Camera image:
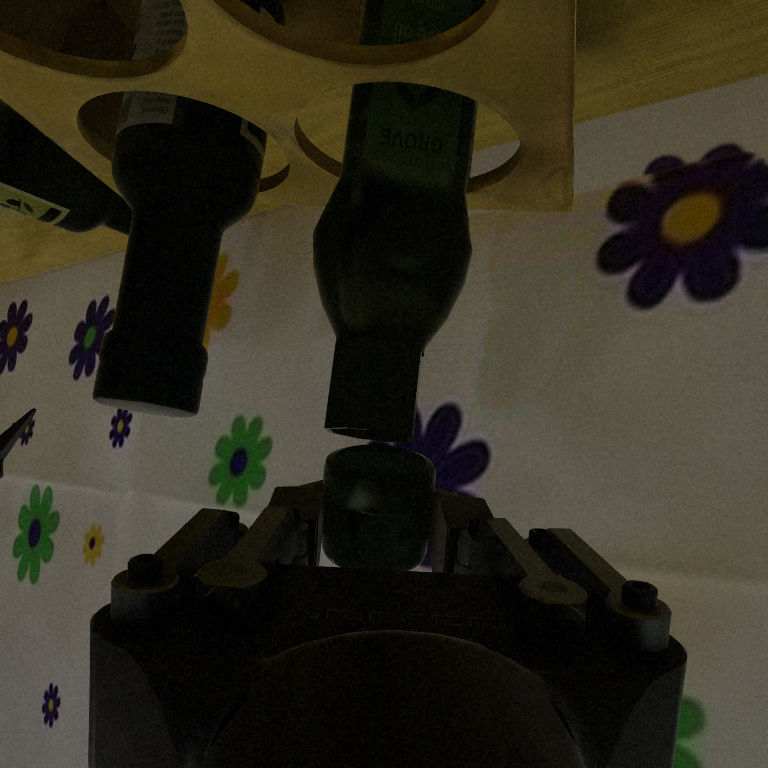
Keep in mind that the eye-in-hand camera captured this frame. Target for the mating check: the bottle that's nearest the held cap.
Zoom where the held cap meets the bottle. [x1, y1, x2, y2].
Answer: [250, 350, 480, 580]
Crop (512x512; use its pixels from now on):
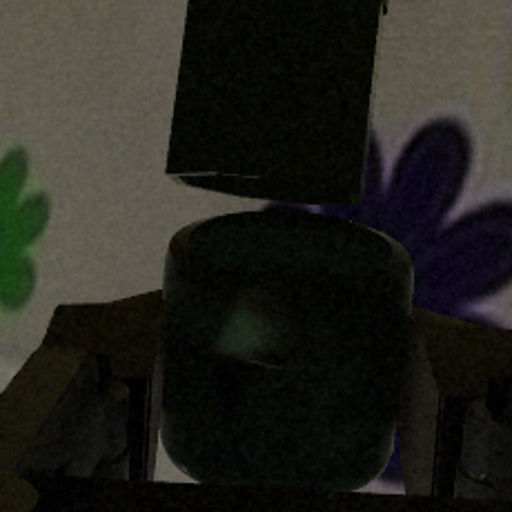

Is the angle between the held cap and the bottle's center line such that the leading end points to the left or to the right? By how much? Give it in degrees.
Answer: 3° left

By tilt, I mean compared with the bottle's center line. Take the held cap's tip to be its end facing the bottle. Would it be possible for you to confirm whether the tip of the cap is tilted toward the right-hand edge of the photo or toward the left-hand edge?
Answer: It is tilted toward the left-hand edge.

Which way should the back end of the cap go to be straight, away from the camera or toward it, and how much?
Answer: Toward the camera, 25 degrees.

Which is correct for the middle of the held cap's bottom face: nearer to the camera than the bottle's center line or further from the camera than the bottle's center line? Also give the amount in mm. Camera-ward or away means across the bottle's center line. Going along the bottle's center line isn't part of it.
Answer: Unclear from this view: somewhere between 5.0 mm nearer and 6.0 mm further. I'd look again from closer, or from another side.

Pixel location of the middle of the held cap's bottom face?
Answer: (291, 244)

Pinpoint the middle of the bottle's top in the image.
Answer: (266, 189)

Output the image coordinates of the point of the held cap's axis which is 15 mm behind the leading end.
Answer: (282, 353)

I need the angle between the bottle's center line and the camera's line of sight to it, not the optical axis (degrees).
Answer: 83

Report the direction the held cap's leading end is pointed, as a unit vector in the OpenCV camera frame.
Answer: [0.07, -0.97, -0.25]

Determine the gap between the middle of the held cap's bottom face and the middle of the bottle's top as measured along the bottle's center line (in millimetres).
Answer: 6.6

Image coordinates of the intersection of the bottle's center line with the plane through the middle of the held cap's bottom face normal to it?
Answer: (259, 240)

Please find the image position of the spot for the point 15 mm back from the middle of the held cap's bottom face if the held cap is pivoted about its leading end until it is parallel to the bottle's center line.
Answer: (276, 363)

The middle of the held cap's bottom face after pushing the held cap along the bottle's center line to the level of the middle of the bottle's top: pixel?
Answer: (297, 193)
